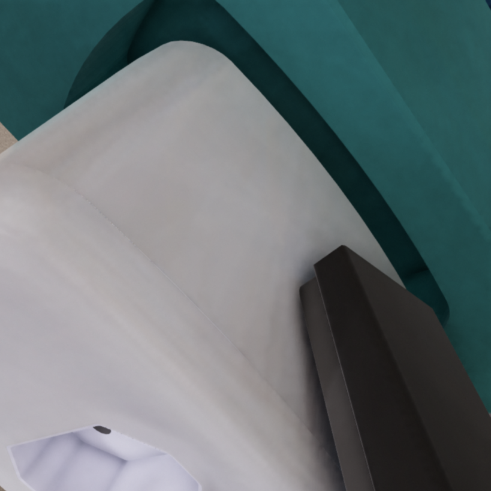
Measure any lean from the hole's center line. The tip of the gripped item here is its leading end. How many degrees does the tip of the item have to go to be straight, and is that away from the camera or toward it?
15°, toward the camera

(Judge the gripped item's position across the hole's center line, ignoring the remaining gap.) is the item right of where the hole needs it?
yes

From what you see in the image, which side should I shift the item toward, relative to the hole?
The left

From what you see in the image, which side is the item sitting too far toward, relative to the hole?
The right

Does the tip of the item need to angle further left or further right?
Further right

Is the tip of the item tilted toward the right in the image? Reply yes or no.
no

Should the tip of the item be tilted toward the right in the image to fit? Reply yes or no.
yes
